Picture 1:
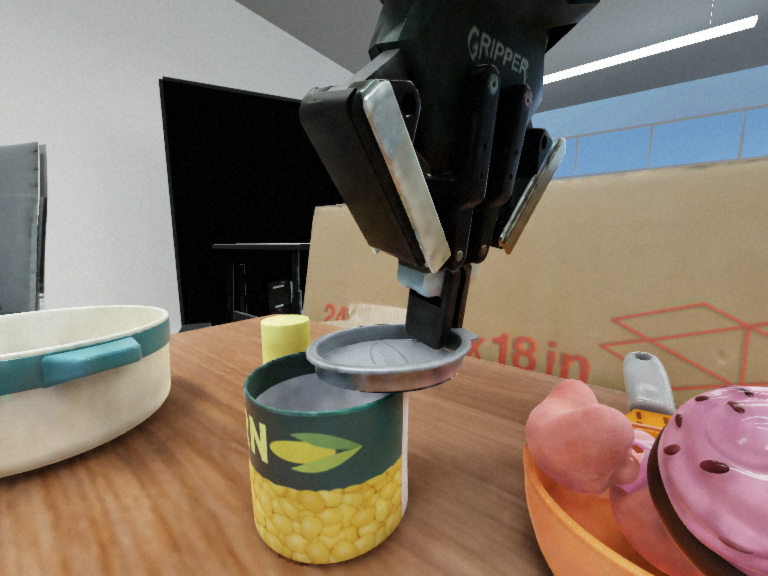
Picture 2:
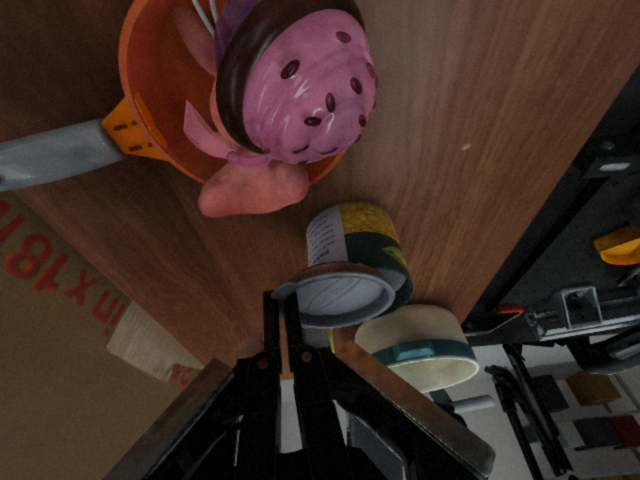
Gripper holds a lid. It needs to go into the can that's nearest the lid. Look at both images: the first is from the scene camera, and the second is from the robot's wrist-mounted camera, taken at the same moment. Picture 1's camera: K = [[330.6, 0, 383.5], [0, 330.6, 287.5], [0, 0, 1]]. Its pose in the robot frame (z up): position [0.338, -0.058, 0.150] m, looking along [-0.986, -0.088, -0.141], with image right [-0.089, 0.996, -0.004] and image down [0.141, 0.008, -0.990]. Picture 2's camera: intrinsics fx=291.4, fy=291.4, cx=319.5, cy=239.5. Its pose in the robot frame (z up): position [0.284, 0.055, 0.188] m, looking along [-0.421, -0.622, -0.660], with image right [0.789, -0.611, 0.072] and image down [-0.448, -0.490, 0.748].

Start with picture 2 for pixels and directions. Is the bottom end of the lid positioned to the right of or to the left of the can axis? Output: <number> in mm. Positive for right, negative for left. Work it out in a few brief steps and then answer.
Leading end at (333, 290), can at (362, 297)
Gap along the axis ≈ 3.1 mm
Pushed straight in, it lands at (333, 286)
Its miss has a component of 26.8 px left
Scale that way ≈ 1.66 px/mm
Offset = 26.8 / 1.66 = 16.1 mm
=> -16.1

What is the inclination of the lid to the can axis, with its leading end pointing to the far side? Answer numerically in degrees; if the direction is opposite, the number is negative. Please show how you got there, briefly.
If it were straight, the lid would be seen about 59° from end-on
It's seen about 60° from end-on
Its tail end leans 60 - 59 = 1° to the far side, so its leading end points to the near side
=> -1

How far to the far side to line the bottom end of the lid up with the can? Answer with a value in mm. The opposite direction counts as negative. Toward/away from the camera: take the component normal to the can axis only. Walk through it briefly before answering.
Picture 2: leading end at (333, 290), can at (362, 297)
Picture 1: leading end at (388, 362), can at (329, 373)
Let g be the gap along the axis, d the offset away from picture 2's camera, and s the offset to the right in picture 2
s ≈ -16.2 mm
In picture 2 it looks -6.5 mm out along the axis: 0.87 g + 0.49 d + 0.02 s = -6.5
In picture 1 it looks 24.4 mm across the axis (right is positive): -0.72 d - 0.69 s = 24.4
Solving: g = 3.2 mm, d = -18.4 mm
=> 18.4

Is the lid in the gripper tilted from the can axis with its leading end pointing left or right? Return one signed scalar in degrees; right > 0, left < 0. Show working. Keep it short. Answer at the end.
Leading end at (333, 290)
10 mm back along its center line: (335, 306)
If it were straight, that would be at (335, 306)
The difference has a component of 0.1 px right
At about 1.81 px/mm, that's 0.1 / 1.81 = 0.1 mm
Its tail end leans asin(0.1 / 10) = 1° that way, so its leading end points left
=> -1
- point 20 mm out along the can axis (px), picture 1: (328, 325)
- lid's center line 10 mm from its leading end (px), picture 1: (388, 339)
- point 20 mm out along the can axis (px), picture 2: (367, 328)
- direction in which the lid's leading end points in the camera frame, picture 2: [-0.08, -0.76, 0.64]
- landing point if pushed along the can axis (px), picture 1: (388, 369)

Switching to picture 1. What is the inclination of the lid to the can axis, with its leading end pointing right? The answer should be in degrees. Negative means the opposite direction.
1
